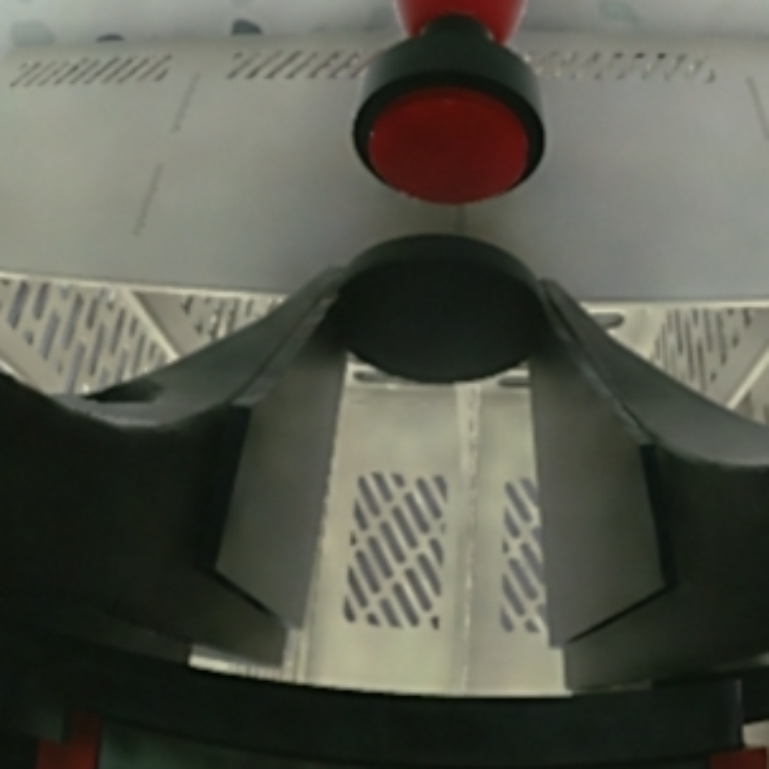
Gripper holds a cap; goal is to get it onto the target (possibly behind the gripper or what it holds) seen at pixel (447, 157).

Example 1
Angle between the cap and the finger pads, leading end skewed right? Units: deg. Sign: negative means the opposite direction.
0
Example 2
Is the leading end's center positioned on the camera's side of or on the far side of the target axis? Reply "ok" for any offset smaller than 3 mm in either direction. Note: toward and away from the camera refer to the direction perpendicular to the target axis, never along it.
Far side
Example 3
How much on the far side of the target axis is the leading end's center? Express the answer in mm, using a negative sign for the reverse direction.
15
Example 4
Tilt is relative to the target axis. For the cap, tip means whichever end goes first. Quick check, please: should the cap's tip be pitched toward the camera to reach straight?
Yes
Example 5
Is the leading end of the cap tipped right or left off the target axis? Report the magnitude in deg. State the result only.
0 degrees
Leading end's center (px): (439, 302)
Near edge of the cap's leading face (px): (444, 231)
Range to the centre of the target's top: 14.1 cm
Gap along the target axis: 24 mm
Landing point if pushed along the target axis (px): (446, 203)
